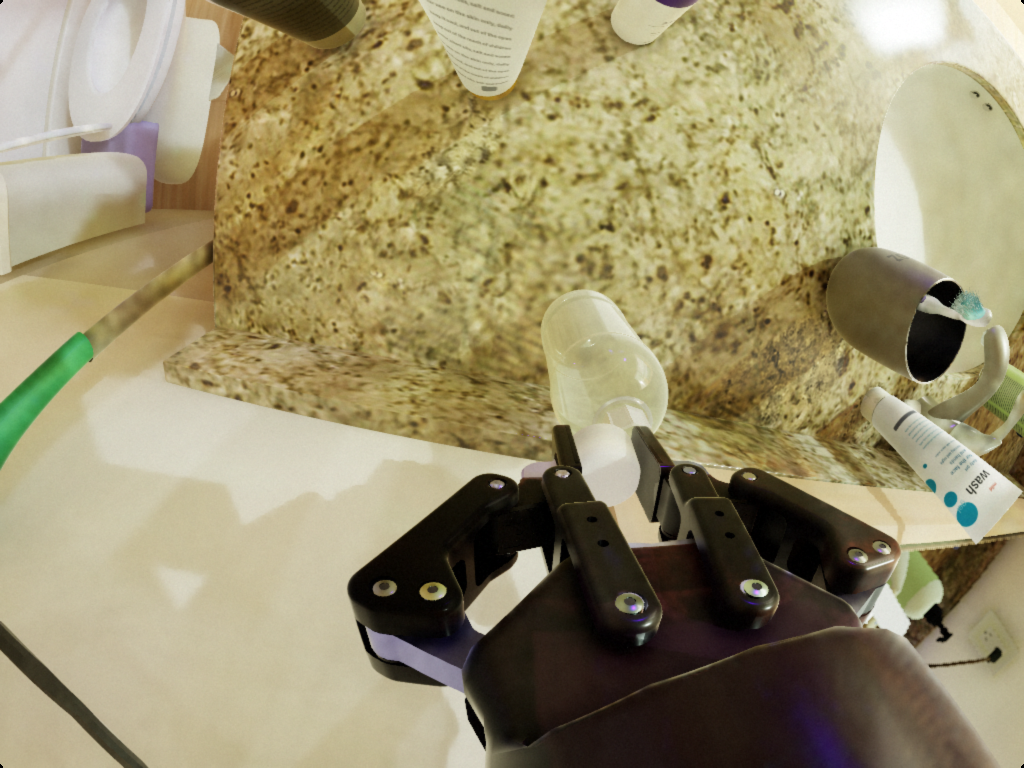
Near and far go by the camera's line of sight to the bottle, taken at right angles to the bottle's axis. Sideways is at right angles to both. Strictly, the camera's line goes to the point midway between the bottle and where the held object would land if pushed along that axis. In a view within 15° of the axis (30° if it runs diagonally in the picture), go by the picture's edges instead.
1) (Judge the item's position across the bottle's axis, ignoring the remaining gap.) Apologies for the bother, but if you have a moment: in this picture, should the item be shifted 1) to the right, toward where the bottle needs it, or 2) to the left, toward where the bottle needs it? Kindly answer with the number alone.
1

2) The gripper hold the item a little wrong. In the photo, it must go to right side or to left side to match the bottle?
Right side

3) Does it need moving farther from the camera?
Yes.
